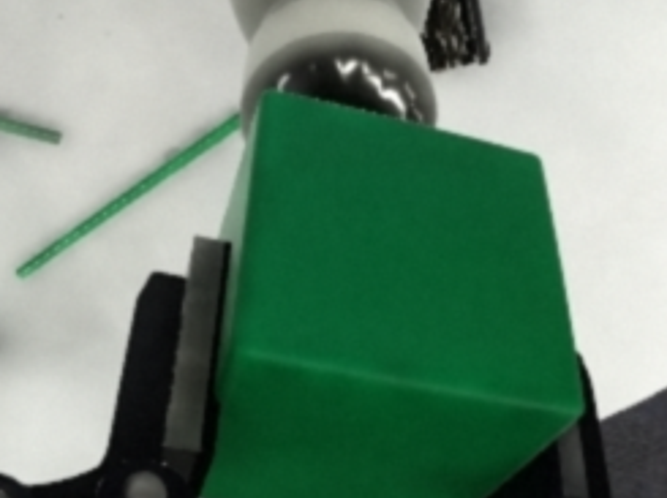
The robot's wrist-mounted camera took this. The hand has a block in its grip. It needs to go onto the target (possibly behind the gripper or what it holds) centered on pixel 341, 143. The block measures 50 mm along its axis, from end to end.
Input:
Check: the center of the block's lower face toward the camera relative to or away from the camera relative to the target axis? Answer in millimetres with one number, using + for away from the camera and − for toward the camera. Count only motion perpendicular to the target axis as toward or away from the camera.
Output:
-2.9

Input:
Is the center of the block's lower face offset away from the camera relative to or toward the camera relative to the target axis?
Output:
toward

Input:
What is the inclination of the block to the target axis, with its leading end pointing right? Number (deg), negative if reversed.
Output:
3.3

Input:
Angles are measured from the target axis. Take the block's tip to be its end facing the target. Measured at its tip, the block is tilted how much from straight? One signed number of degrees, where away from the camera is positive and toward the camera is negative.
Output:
-6.1°

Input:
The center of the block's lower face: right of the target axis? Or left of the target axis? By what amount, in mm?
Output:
right, 3.4 mm

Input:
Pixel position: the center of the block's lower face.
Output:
[363, 213]

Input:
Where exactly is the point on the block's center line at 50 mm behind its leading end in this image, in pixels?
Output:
[361, 465]

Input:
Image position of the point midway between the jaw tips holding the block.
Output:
[362, 288]

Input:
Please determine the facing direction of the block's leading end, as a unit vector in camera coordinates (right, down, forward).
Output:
[0.05, -0.79, 0.61]

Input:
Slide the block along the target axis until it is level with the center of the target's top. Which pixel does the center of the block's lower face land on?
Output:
[356, 131]
